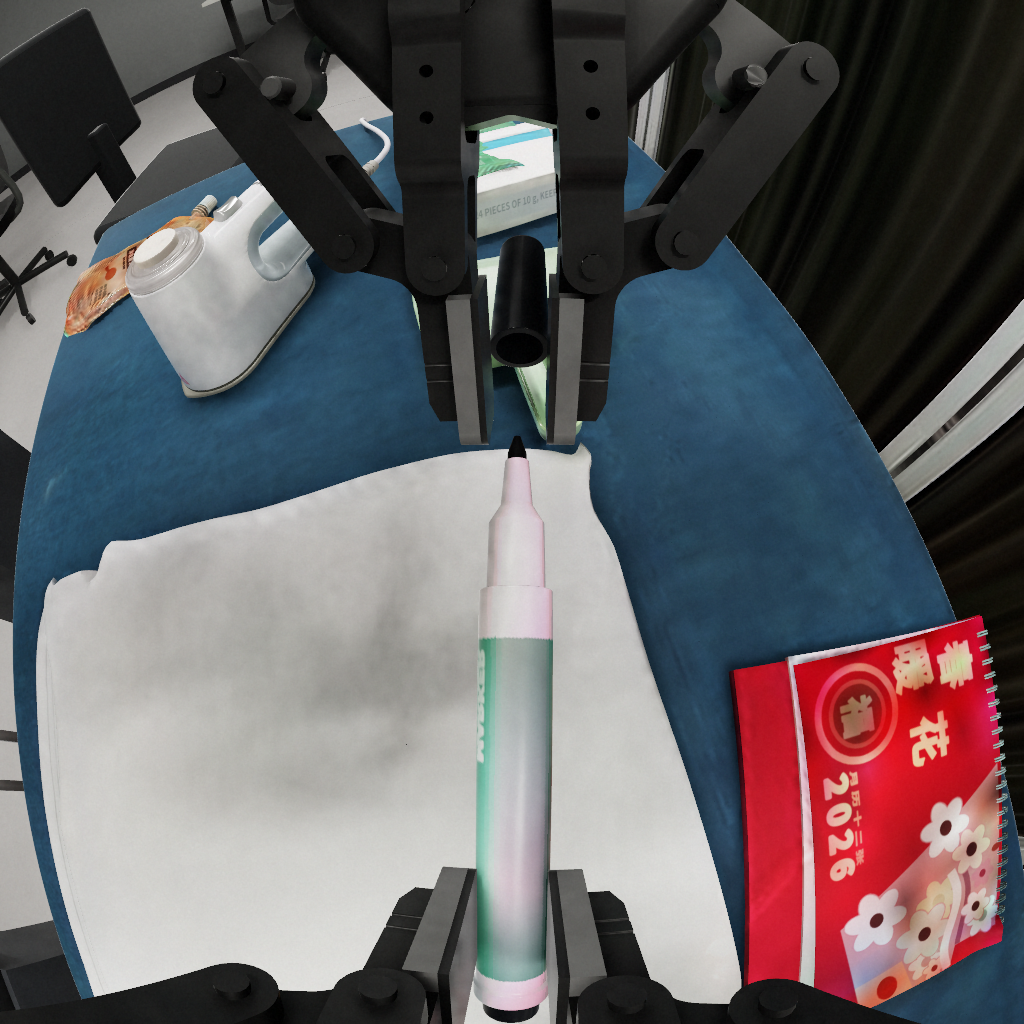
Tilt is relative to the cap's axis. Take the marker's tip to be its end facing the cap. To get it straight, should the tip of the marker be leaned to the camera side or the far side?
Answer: Lean it 7° to the far side.
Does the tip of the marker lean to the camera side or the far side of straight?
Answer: It leans to the camera side, by 7°.
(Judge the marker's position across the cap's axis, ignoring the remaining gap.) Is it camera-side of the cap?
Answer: Yes.
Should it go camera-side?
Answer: No.
